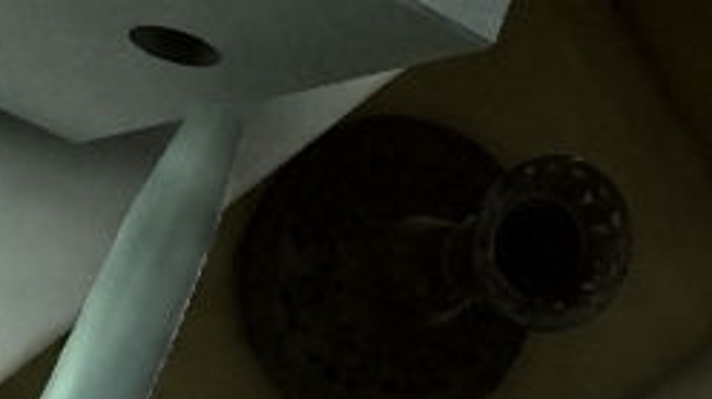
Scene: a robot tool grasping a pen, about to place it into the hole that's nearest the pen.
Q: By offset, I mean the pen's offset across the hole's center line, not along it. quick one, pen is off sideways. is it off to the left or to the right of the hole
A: to the right

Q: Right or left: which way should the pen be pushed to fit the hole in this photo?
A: It should be pushed to the left.

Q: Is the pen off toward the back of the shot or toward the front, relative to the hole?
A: Toward the front

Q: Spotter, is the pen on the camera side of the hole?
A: Yes

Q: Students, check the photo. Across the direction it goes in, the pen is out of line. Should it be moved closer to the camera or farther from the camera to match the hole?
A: Farther

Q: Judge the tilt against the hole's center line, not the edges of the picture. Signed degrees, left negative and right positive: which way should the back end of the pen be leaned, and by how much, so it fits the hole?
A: +4.9°

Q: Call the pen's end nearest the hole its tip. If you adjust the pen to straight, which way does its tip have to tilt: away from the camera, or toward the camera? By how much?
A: Toward the camera, 8.7 degrees
